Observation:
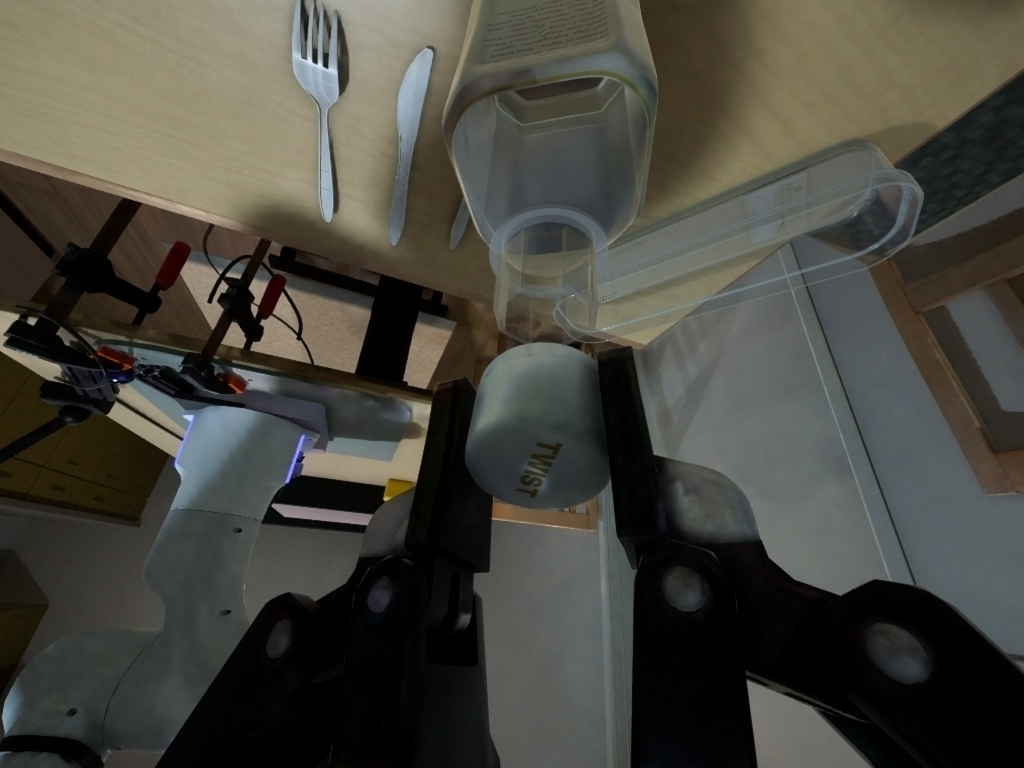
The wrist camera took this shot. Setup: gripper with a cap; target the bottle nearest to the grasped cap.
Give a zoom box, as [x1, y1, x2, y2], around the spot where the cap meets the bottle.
[350, 270, 720, 640]
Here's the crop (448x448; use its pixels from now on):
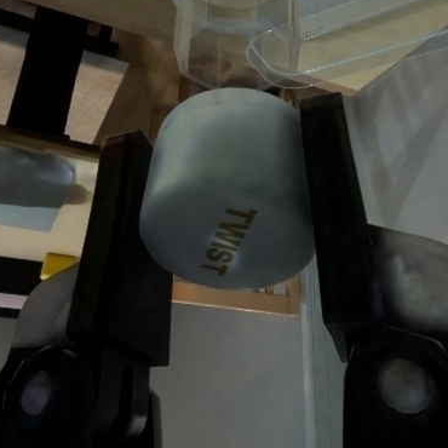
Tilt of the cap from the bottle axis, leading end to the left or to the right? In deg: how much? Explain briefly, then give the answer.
Leading end at (234, 154)
20 mm back along its center line: (225, 235)
If it were straight, that would be at (231, 256)
The difference has a component of 6.0 px to the left
At about 5.85 px/mm, that's 6.0 / 5.85 = 1.0 mm
Its back end leans asin(1.0 / 20) = 3° that way, so its leading end points to the right
=> 3° right
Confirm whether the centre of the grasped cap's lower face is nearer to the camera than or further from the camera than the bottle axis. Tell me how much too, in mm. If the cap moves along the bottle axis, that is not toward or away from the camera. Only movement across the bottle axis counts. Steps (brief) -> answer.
Leading end at (234, 154), bottle at (236, 59)
Gap along the axis ≈ 18.7 mm
Pushed straight on, it lands at (236, 75)
Its miss has a component of 16.1 px further from the camera
Scale that way ≈ 2.79 px/mm
Offset = 16.1 / 2.79 = 5.8 mm
=> 5.8 mm further
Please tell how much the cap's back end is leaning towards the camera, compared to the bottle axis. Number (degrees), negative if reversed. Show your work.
If it were straight, the cap would be seen about 65° from end-on
It's seen about 42° from end-on
Its back end leans 65 - 42 = 23° nearer to the camera, so its leading end points further from the camera
=> 23
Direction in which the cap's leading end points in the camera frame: [0.13, -0.64, 0.75]
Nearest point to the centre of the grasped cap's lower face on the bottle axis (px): (234, 141)
